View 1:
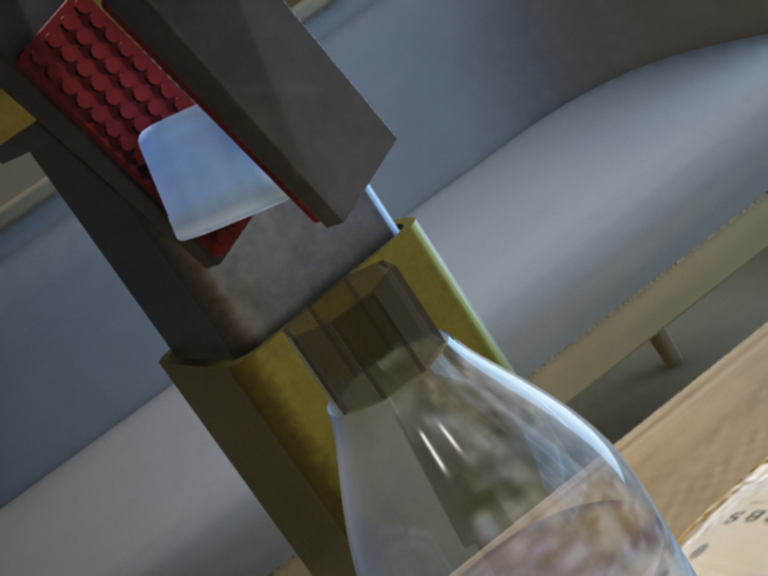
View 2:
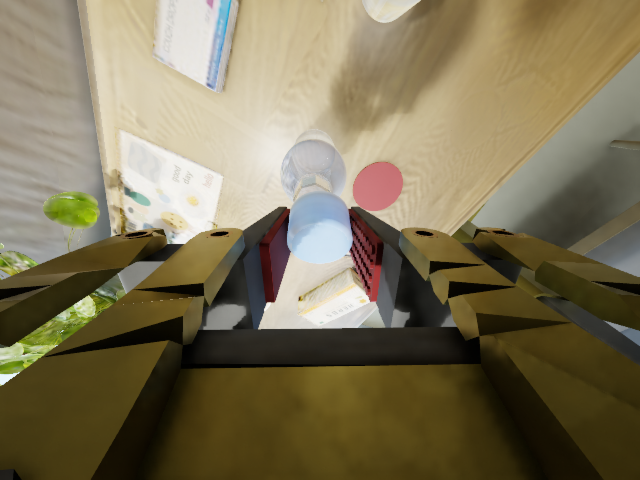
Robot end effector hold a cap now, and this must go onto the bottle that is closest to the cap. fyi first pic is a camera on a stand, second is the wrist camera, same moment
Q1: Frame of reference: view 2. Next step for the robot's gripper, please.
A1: Swing the cap's tail end 13 degrees to the near side, pivoting on its leading end. Move the cap 4 mm left and 2 mm to the far side. Then push it straight on.
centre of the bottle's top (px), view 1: (338, 298)
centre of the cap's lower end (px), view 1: (255, 211)
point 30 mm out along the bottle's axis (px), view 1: (253, 171)
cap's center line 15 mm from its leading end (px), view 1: (225, 139)
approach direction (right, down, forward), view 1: [0.53, 0.81, 0.25]
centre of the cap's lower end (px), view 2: (319, 215)
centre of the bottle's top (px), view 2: (313, 202)
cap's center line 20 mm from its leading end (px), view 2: (319, 242)
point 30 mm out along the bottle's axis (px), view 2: (312, 224)
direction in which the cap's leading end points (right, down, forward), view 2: [-0.02, -0.73, 0.68]
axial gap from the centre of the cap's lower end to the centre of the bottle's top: 23 mm
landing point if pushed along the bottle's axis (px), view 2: (318, 199)
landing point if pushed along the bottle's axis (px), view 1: (320, 308)
